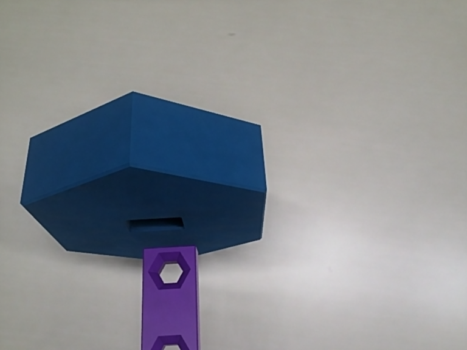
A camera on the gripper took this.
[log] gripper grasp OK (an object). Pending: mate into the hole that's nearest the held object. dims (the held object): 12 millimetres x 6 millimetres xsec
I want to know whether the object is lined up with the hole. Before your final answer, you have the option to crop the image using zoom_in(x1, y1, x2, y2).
zoom_in(80, 120, 310, 350)
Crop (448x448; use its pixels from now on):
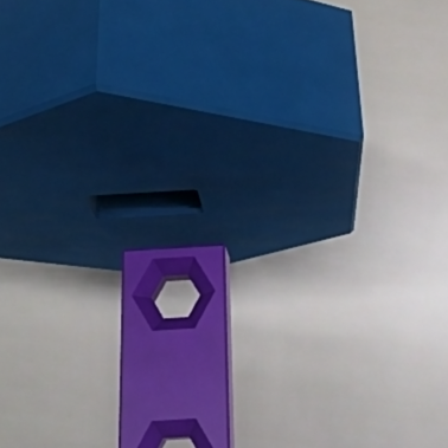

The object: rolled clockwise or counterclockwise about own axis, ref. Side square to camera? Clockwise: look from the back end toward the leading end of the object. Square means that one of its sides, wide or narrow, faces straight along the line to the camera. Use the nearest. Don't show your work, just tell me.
counterclockwise

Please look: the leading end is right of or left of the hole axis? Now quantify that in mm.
3.9 mm right

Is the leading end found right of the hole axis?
yes

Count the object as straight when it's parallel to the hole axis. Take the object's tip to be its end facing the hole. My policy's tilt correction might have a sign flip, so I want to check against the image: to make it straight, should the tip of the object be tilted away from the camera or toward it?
The tip should be tilted away from the camera.

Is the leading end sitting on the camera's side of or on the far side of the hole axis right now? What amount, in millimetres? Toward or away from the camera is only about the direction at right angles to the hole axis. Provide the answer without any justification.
6.5 mm to the camera's side

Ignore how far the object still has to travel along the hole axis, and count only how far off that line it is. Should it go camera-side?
No.

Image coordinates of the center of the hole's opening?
[145, 204]

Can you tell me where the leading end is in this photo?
[176, 252]

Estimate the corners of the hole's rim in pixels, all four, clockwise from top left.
[83, 195], [197, 189], [203, 212], [96, 219]

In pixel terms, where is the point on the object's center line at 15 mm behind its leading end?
[177, 382]

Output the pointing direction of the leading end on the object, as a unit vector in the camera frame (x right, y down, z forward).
[-0.05, -0.91, 0.40]

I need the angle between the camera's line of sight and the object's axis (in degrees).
75

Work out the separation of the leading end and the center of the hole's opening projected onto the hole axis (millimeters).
8.8

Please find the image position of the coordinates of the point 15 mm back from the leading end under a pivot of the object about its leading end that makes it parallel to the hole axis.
[176, 380]

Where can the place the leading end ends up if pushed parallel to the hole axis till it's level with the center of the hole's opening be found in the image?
[177, 184]
